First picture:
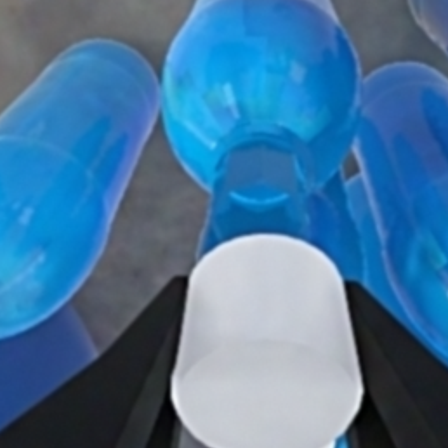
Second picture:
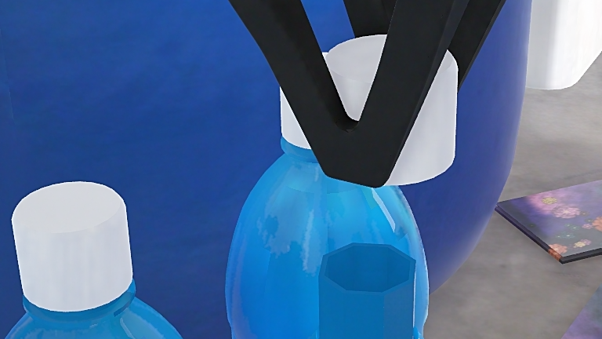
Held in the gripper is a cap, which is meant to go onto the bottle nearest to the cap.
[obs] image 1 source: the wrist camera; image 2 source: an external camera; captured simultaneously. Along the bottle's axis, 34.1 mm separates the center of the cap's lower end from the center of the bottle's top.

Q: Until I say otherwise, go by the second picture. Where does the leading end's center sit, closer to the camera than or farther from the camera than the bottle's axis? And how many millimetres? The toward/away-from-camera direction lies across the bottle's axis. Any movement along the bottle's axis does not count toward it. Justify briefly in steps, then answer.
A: The second picture: leading end at (388, 153), bottle at (367, 268)
The first picture: leading end at (265, 298), bottle at (258, 221)
Let g be the gap along the axis, d the offset away from the second picture's camera, and s the offset to the right in the second picture
s ≈ 4.6 mm
In the second picture it looks 26.7 mm out along the axis: 0.84 g + 0.54 d - 0.01 s = 26.7
In the first picture it looks 1.6 mm across the axis (right is positive): -0.92 d - 0.4 s = 1.6
Solving: g = 34.2 mm, d = -3.7 mm
Answer: Closer, 3.7 mm

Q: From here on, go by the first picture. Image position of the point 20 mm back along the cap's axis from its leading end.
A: (266, 383)

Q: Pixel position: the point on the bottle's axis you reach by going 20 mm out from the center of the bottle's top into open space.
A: (257, 273)

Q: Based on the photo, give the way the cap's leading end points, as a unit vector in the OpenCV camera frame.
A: [0.01, -0.46, 0.89]

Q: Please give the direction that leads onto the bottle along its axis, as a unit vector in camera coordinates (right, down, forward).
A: [0.02, -0.46, 0.89]

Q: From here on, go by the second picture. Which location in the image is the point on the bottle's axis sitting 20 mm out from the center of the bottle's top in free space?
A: (368, 198)

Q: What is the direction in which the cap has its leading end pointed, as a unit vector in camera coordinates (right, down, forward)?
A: [0.03, 0.88, 0.47]

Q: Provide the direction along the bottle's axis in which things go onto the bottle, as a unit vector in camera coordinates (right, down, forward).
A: [0.02, 0.89, 0.46]

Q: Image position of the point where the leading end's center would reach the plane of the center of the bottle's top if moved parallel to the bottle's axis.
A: (386, 276)

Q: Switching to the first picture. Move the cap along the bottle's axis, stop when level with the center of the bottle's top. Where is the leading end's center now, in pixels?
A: (265, 202)

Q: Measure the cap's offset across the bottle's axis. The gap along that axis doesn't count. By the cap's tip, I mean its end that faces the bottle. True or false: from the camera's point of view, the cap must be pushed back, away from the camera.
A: True

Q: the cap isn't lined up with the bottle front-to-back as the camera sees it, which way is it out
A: forward, toward the camera
